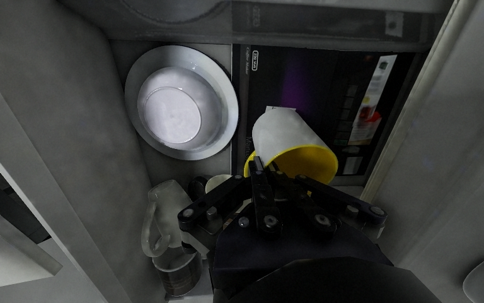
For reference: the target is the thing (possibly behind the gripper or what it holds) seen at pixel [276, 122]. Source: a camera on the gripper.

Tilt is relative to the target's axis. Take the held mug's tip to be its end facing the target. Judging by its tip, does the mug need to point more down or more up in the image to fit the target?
down
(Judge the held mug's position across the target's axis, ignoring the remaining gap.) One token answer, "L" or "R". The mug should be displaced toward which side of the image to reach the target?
R
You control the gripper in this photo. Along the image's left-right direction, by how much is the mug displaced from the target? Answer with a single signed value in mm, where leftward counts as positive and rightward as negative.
+3.2 mm
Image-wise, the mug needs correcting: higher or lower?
Higher
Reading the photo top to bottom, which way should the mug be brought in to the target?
Toward the top
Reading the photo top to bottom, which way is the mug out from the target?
Toward the bottom
